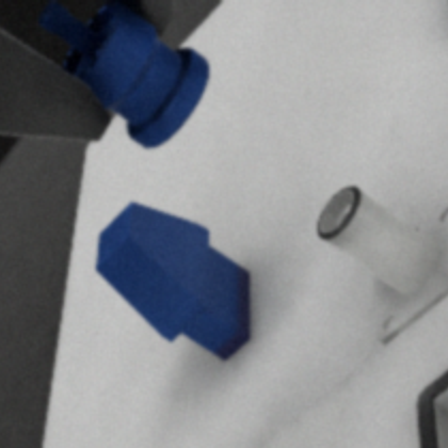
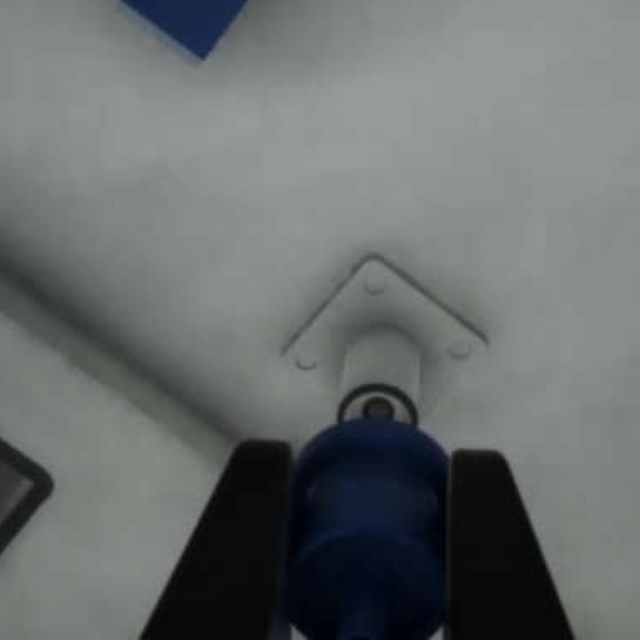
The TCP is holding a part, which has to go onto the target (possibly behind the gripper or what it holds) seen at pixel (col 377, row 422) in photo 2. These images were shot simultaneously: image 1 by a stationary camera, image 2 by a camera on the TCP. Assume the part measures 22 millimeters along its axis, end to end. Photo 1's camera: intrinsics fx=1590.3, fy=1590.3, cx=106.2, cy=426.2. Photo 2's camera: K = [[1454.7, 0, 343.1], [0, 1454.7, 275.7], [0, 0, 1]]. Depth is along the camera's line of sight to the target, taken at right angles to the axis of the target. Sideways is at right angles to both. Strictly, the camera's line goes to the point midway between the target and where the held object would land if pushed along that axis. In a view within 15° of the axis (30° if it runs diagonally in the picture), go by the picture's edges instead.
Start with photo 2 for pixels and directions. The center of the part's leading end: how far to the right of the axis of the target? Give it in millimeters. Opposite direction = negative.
0
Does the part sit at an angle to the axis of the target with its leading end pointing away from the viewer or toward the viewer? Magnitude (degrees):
1 degree toward
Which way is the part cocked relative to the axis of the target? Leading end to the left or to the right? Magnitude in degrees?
0 degrees
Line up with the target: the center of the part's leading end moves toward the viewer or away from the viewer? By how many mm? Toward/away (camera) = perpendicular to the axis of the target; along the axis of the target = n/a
8 mm away
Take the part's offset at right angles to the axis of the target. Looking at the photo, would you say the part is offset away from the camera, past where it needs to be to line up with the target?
No
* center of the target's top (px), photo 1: (336, 211)
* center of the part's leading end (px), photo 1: (177, 105)
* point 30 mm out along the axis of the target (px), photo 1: (165, 91)
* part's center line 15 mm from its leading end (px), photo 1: (89, 42)
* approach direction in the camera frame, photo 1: [0.80, 0.47, 0.39]
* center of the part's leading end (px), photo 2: (373, 486)
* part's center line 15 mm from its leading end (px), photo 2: (366, 593)
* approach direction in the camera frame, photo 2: [0.06, -0.40, 0.92]
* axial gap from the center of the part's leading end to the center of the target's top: 25 mm
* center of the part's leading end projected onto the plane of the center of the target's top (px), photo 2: (384, 356)
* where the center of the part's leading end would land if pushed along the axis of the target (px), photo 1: (315, 201)
